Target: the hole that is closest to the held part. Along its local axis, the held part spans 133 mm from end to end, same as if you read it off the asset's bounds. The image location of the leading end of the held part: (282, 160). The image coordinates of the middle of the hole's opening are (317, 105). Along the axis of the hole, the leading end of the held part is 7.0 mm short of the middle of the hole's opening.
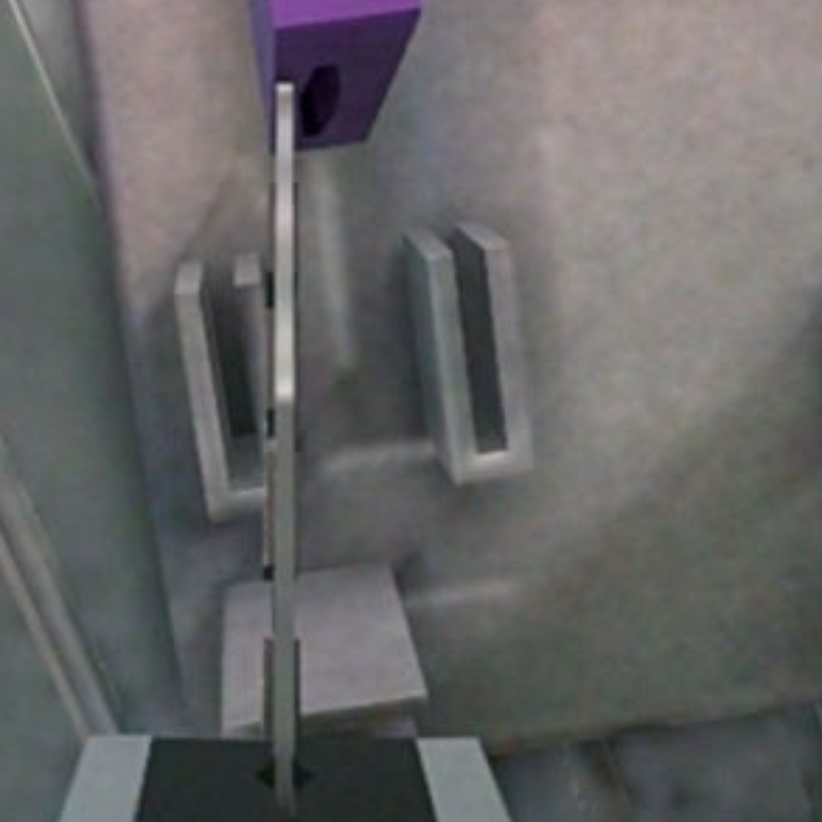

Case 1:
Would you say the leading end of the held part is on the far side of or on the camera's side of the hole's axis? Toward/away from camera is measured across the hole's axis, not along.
camera's side
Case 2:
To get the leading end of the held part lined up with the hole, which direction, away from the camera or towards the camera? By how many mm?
away, 5.9 mm
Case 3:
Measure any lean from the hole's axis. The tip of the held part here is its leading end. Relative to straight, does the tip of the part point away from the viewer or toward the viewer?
away
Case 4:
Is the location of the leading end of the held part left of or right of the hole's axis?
left
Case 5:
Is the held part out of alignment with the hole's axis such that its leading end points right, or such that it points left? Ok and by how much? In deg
right, 7°
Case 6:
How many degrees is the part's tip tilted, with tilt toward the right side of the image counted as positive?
7°
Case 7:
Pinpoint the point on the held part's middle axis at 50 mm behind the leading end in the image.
(281, 647)
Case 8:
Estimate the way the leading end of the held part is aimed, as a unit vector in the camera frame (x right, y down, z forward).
[0.01, -0.89, 0.45]
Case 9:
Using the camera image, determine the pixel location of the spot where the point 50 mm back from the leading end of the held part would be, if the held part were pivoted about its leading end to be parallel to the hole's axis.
(353, 630)
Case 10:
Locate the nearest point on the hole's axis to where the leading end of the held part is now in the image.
(327, 163)
